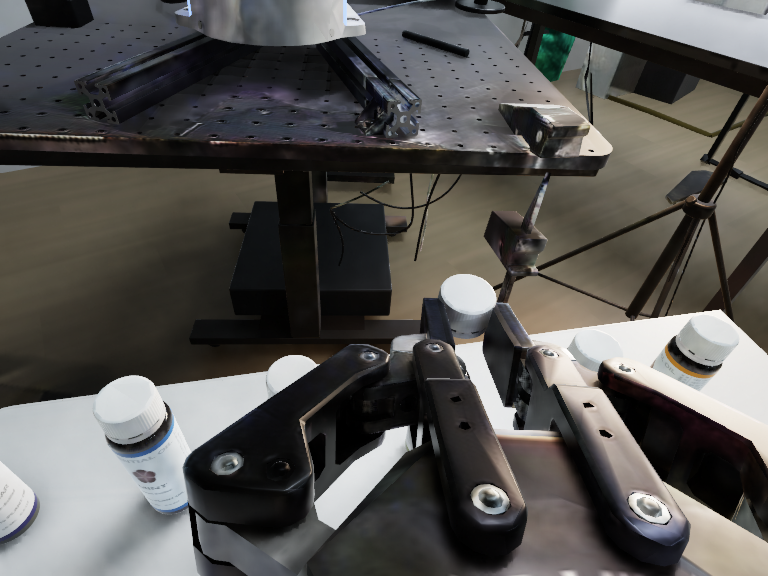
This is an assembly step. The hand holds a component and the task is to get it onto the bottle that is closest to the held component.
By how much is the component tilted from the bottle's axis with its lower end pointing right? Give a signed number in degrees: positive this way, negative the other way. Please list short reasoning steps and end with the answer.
Lower end at (461, 317)
10 mm back along its center line: (466, 300)
If it were straight, that would be at (466, 298)
The difference has a component of 0.4 px right
At about 2.73 px/mm, that's 0.4 / 2.73 = 0.1 mm
Its top leans asin(0.1 / 10) = 1° that way, so its lower end points left
Final answer: -1

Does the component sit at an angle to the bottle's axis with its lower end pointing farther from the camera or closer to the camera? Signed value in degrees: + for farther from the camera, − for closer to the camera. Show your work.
Lower end at (461, 317)
10 mm back along its center line: (466, 300)
If it were straight, that would be at (466, 298)
The difference has a component of 1.3 px closer to the camera
At about 1.81 px/mm, that's 1.3 / 1.81 = 0.7 mm
Its top leans asin(0.7 / 10) = 4° that way, so its lower end points farther from the camera
Final answer: 4

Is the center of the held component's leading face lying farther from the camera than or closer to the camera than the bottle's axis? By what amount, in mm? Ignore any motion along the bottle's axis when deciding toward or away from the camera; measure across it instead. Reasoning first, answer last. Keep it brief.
Lower end at (461, 317), bottle at (447, 366)
Gap along the axis ≈ 28.7 mm
Pushed straight on, it lands at (449, 362)
Its miss has a component of 4.3 px farther from the camera
Scale that way ≈ 1.82 px/mm
Offset = 4.3 / 1.82 = 2.4 mm
Final answer: 2.4 mm farther

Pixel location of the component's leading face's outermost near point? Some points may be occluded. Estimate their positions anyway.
(456, 337)

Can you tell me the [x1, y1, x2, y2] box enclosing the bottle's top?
[429, 351, 466, 382]

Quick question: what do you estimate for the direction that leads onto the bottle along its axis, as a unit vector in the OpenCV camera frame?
[-0.06, 0.73, 0.68]

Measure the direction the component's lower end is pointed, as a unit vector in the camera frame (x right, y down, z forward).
[-0.05, 0.68, 0.73]

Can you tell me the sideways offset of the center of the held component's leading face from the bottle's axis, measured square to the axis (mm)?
2.4
